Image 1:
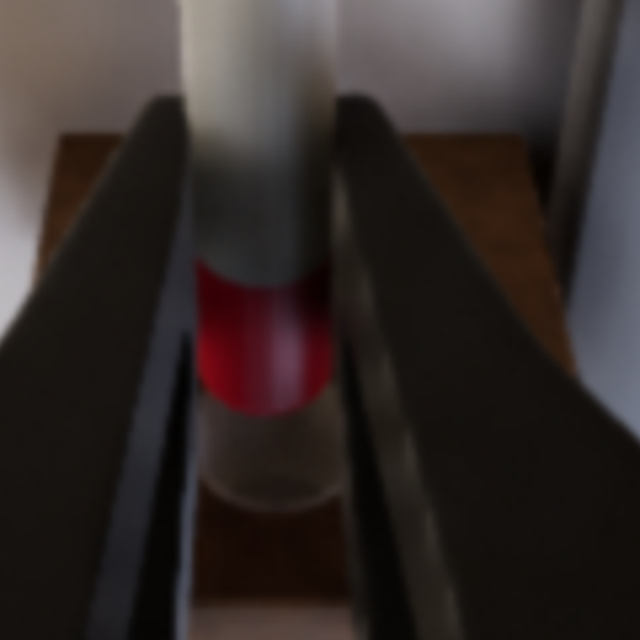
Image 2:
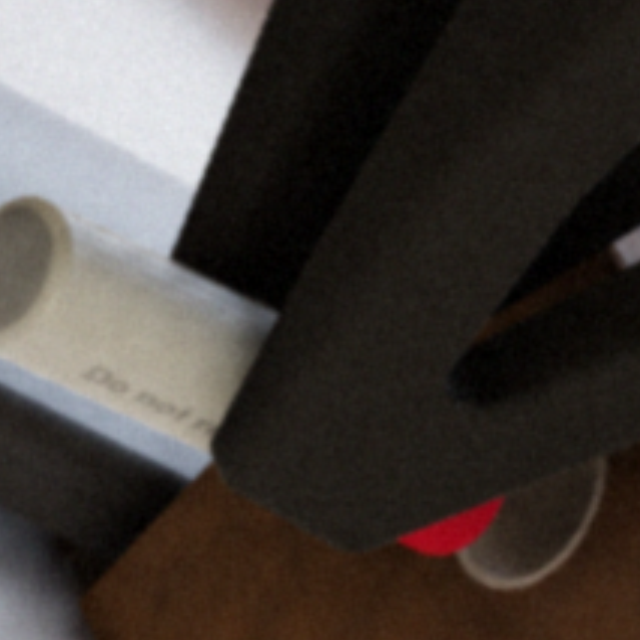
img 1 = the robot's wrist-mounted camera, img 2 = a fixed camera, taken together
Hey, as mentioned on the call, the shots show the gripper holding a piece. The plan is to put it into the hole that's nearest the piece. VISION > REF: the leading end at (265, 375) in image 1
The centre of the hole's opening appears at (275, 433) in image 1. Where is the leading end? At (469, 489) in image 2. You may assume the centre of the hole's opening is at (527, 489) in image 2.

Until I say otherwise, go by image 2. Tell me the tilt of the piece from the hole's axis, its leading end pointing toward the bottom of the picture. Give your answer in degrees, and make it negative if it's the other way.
0

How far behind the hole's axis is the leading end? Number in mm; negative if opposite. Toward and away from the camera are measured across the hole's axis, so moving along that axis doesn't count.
0.0

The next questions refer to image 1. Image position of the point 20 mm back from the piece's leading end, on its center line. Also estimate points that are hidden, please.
(262, 178)

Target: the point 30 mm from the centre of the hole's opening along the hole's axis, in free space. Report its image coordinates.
(273, 132)

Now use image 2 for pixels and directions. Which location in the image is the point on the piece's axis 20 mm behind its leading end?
(265, 393)

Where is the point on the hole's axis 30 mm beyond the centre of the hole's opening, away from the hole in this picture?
(218, 345)

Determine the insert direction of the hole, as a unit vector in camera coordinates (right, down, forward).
[0.66, 0.30, 0.69]

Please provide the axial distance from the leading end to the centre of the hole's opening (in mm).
4.7 mm

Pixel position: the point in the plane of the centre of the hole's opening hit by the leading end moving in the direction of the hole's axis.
(516, 511)

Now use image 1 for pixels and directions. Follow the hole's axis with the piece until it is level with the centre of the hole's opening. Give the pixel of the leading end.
(266, 417)

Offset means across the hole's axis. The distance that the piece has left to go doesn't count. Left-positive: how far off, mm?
0.7 mm

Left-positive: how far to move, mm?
-0.7 mm
